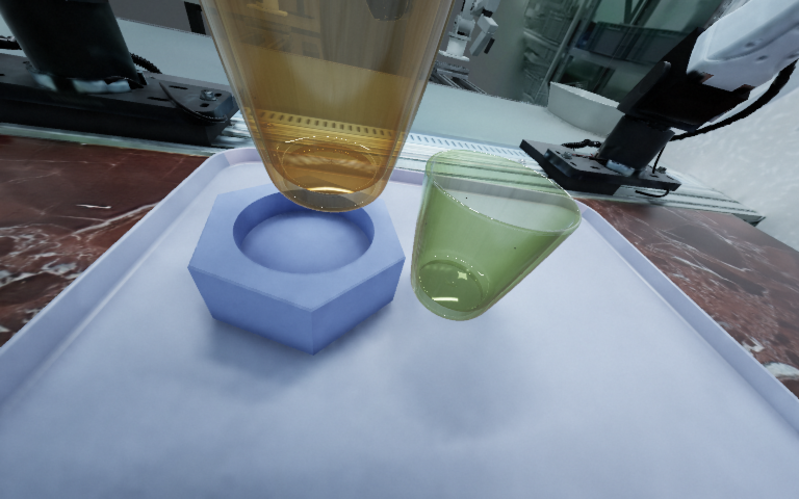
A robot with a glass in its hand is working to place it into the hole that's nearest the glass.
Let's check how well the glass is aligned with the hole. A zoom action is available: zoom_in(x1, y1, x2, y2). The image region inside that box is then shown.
zoom_in(140, 0, 620, 480)
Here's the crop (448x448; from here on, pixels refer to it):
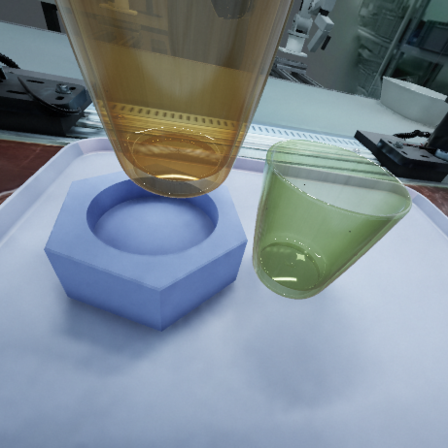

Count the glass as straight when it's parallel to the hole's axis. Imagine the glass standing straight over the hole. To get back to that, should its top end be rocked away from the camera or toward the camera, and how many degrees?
Away from the camera, 8 degrees.

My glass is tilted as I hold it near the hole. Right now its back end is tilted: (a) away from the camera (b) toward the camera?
b

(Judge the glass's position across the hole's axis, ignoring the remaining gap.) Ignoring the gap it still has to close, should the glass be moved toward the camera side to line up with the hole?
Yes

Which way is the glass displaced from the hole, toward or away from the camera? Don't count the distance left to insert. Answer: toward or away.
away

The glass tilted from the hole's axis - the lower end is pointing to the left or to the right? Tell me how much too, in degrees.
1 deg right

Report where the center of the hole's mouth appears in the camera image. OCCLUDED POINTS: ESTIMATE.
(157, 209)

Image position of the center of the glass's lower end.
(178, 165)

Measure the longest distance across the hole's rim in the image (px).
132

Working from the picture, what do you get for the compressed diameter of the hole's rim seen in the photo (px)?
78

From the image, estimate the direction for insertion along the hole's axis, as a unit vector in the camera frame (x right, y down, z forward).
[-0.20, 0.72, 0.66]

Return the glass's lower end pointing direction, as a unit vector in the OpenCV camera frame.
[-0.20, 0.63, 0.75]

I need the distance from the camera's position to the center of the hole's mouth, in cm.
14.5 cm

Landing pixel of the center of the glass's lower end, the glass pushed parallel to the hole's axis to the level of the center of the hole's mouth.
(177, 186)
